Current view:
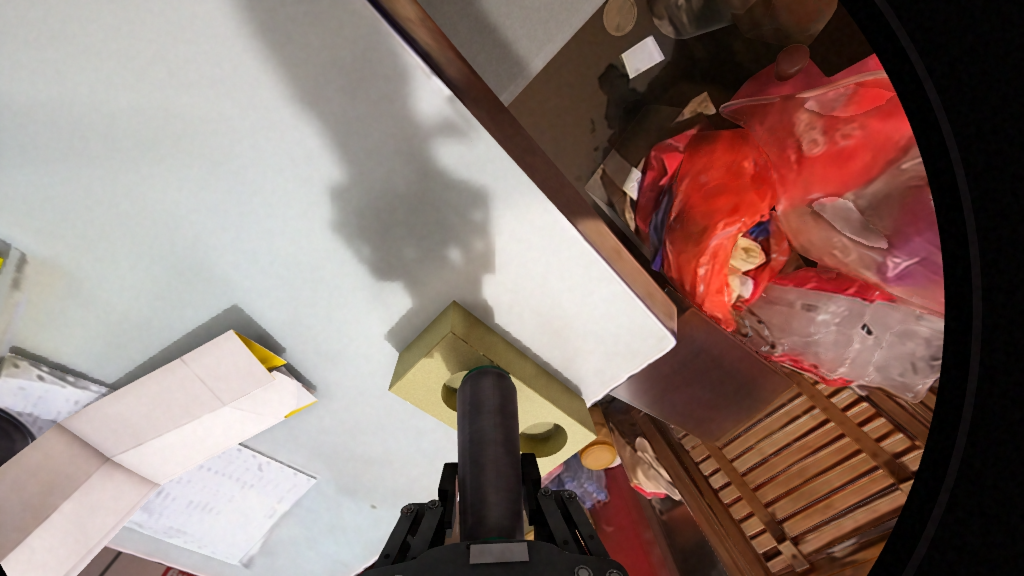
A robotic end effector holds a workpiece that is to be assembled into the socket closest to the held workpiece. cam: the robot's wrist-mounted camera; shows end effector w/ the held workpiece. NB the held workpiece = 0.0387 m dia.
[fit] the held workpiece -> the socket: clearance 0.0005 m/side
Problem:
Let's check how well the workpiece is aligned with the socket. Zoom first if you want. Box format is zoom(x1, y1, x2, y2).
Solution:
zoom(320, 276, 620, 576)
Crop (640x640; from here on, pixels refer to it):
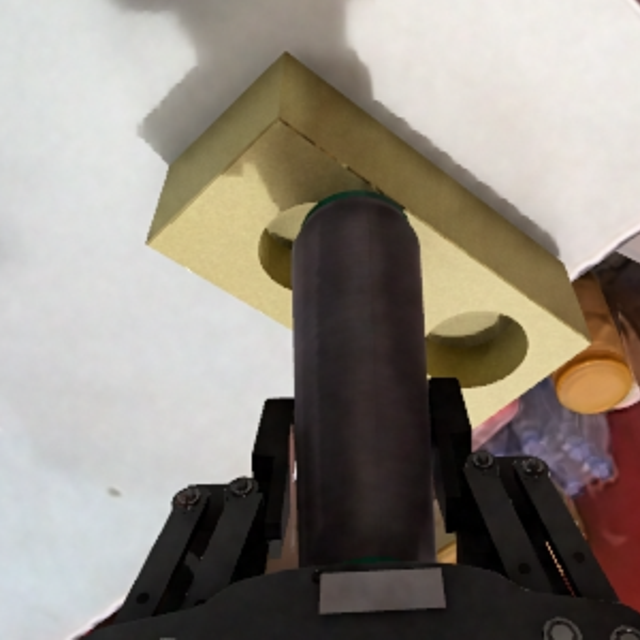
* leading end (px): [355, 234]
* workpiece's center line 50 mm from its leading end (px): [360, 368]
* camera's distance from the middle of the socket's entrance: 26.1 cm
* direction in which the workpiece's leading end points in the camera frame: [-0.09, -0.43, 0.90]
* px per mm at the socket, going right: 3.1
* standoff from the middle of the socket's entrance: 6.6 mm
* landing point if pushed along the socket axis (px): [355, 220]
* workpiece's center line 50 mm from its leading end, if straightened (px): [360, 371]

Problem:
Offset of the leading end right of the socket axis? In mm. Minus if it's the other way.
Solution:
11.4

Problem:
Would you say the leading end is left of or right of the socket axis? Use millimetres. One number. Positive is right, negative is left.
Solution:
11.4

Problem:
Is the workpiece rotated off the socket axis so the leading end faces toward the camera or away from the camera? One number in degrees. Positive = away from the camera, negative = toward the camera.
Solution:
1

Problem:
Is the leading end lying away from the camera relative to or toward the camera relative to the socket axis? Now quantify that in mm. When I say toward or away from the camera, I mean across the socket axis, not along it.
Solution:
toward, 12.0 mm

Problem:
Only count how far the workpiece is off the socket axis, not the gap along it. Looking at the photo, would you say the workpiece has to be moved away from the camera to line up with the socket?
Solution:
Yes
